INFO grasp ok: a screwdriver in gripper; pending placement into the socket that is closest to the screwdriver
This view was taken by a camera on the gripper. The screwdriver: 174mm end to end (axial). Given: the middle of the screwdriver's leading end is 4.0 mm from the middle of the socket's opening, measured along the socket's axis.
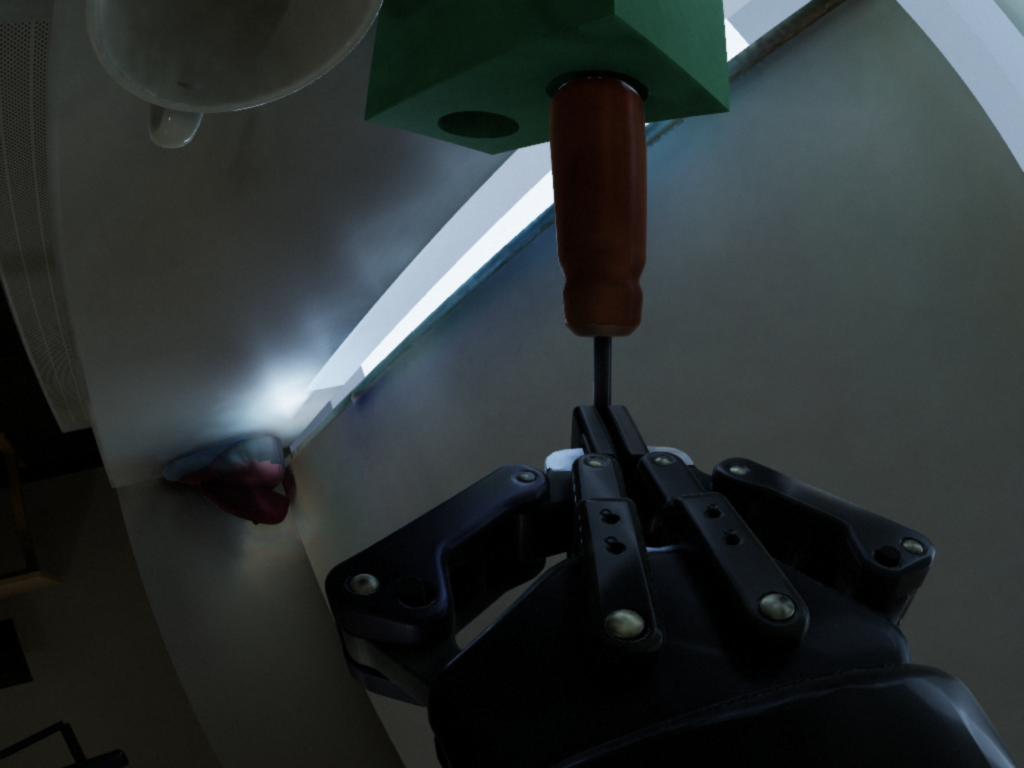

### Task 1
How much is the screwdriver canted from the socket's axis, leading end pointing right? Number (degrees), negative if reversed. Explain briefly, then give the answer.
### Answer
Leading end at (595, 95)
50 mm back along its center line: (601, 227)
If it were straight, that would be at (590, 229)
The difference has a component of 10.2 px right
At about 2.97 px/mm, that's 10.2 / 2.97 = 3.4 mm
Its back end leans asin(3.4 / 50) = 4° that way, so its leading end points left
Final answer: -4
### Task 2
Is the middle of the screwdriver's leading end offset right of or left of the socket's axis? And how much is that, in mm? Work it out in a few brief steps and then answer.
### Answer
Leading end at (595, 95), socket at (597, 92)
Gap along the axis ≈ 4.0 mm
Pushed straight in, it lands at (596, 86)
Its miss has a component of 1.4 px left
Scale that way ≈ 2.77 px/mm
Offset = 1.4 / 2.77 = 0.5 mm
Final answer: left, 0.5 mm
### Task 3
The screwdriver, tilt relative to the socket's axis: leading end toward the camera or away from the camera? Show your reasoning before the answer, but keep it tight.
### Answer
Leading end at (595, 95)
50 mm back along its center line: (601, 227)
If it were straight, that would be at (590, 229)
The difference has a component of 2.2 px toward the camera
At about 0.47 px/mm, that's 2.2 / 0.47 = 4.7 mm
Its back end leans asin(4.7 / 50) = 5° that way, so its leading end points away from the camera
Final answer: away
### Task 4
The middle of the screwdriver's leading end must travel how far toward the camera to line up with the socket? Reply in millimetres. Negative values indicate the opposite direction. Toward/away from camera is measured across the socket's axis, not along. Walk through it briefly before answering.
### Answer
Leading end at (595, 95), socket at (597, 92)
Gap along the axis ≈ 4.0 mm
Pushed straight in, it lands at (596, 86)
Its miss has a component of 5.9 px toward the camera
Scale that way ≈ 1.09 px/mm
Offset = 5.9 / 1.09 = 5.4 mm
Final answer: -5.4
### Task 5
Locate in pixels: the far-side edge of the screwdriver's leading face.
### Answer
(595, 114)
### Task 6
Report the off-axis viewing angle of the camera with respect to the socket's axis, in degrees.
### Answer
66°
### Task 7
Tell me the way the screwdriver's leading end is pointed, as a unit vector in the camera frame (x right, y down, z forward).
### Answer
[0.00, -1.00, -0.04]
